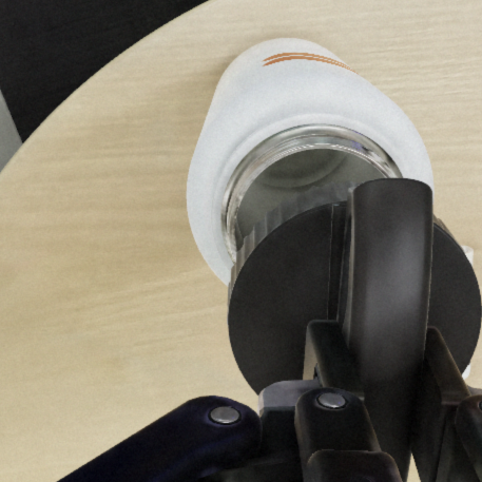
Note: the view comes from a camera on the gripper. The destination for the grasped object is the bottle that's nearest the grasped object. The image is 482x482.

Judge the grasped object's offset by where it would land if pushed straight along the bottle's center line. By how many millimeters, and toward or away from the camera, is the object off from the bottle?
12.3 mm away from the camera.
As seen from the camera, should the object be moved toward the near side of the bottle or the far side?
near
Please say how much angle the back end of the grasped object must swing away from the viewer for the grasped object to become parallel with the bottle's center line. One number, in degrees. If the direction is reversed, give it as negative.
1
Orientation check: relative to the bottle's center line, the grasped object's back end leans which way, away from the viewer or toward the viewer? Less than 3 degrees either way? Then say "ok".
ok
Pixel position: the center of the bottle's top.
(319,233)
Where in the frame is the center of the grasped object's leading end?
(347,295)
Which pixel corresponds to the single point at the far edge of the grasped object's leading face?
(377,395)
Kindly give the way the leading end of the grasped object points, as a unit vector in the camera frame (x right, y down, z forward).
[-0.04, -0.34, 0.94]
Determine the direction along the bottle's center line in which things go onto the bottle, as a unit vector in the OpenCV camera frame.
[-0.05, -0.36, 0.93]
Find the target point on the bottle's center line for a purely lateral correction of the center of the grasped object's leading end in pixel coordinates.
(327,260)
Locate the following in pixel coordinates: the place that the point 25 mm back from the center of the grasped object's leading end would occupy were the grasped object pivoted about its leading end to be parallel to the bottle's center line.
(358,333)
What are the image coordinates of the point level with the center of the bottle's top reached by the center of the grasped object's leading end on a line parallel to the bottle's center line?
(337,265)
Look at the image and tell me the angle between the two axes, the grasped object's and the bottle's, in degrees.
2
